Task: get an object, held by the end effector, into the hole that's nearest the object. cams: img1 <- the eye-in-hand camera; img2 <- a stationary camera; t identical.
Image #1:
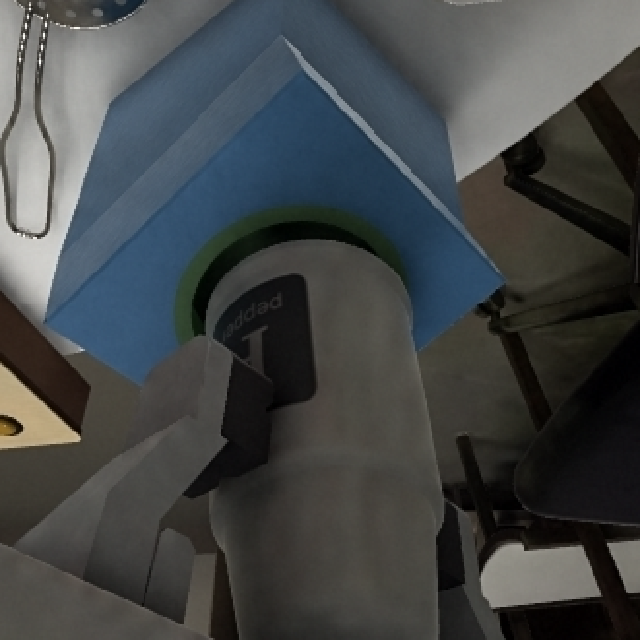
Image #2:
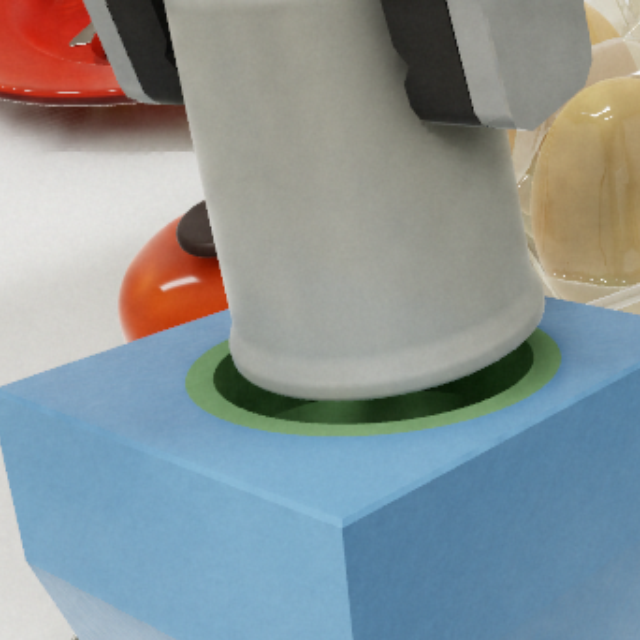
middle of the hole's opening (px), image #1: (293,311)
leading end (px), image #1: (308,321)
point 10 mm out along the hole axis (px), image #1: (300,337)
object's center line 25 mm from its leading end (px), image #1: (316,407)
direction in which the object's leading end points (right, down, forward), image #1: [-0.02, -0.59, 0.81]
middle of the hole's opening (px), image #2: (374,361)
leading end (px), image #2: (388,325)
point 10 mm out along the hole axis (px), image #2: (368,295)
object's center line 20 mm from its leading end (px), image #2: (362,194)
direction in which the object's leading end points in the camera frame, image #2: [0.15, 0.85, 0.51]
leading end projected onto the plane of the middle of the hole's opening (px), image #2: (391,358)
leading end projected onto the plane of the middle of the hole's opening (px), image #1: (304,308)

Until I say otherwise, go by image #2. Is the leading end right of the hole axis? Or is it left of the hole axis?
right

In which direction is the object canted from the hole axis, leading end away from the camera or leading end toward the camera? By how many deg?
6° away

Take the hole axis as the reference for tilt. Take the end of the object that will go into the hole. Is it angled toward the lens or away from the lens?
Away from the lens

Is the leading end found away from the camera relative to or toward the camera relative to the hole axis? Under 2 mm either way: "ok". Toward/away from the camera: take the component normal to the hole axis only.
ok

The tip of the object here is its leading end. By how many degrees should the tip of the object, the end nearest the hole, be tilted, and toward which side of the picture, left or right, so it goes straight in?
6° to the left

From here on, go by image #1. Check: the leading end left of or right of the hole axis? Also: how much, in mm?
2.6 mm right

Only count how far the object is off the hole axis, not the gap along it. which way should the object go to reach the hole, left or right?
left

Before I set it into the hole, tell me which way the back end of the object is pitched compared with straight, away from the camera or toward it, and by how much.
Away from the camera by 4°

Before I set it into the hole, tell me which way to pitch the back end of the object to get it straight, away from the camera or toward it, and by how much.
Toward the camera by 4°
